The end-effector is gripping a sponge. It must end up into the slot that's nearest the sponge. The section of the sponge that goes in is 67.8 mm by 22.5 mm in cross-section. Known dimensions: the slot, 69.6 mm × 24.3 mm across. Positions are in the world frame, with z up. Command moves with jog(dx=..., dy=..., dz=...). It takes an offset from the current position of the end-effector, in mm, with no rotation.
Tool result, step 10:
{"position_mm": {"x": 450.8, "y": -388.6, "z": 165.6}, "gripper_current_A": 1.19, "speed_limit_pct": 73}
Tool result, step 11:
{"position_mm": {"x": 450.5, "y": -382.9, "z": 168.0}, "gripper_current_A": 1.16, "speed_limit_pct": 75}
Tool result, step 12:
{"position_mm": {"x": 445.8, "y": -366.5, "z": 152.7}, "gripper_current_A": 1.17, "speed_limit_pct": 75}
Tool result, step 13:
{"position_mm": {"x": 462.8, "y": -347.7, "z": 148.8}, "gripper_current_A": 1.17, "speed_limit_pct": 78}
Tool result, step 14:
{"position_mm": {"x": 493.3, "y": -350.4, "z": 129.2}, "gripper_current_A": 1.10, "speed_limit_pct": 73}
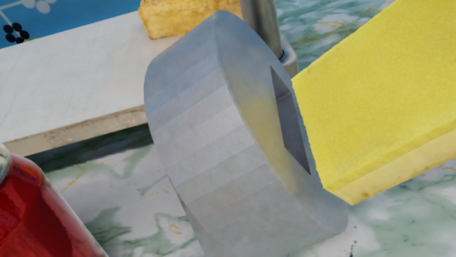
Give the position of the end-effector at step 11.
{"x": 450.5, "y": -382.9, "z": 168.0}
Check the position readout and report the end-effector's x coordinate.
493.3 mm
